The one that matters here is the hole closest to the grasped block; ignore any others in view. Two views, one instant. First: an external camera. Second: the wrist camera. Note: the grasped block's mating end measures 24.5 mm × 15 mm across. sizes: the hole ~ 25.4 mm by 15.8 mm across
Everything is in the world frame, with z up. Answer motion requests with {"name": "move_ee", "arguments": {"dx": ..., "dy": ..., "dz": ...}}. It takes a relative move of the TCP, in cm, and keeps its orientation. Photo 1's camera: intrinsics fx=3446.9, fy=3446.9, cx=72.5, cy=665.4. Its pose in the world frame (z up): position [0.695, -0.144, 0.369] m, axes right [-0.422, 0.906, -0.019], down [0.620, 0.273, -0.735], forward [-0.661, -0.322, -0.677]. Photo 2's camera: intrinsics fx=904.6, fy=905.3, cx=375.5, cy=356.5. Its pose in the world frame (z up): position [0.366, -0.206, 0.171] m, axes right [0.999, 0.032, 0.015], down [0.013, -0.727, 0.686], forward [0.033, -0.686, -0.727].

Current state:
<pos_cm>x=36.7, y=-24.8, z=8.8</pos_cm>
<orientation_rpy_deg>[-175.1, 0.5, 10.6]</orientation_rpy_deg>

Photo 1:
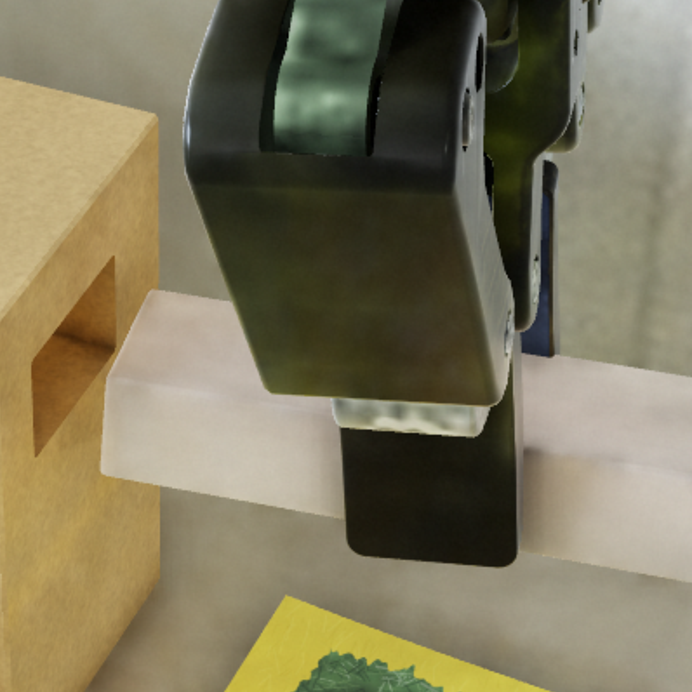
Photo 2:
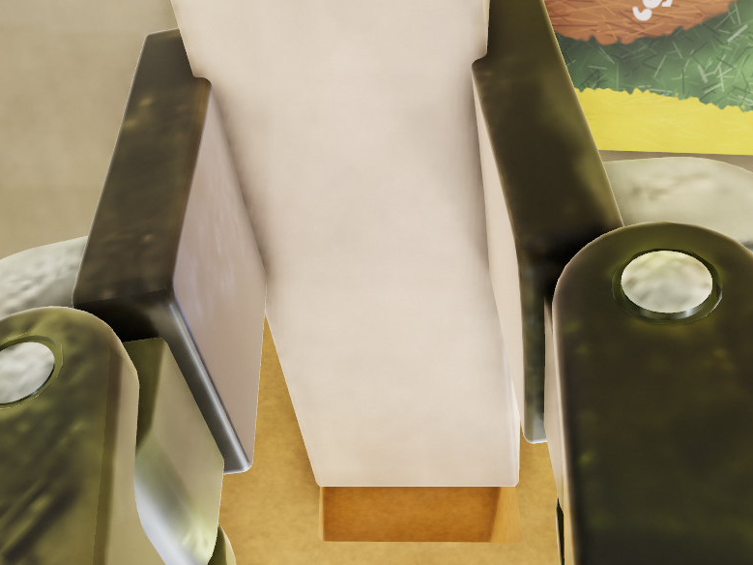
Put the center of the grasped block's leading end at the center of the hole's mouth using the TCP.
{"name": "move_ee", "arguments": {"dx": 0.0, "dy": -0.7, "dz": 0.2}}
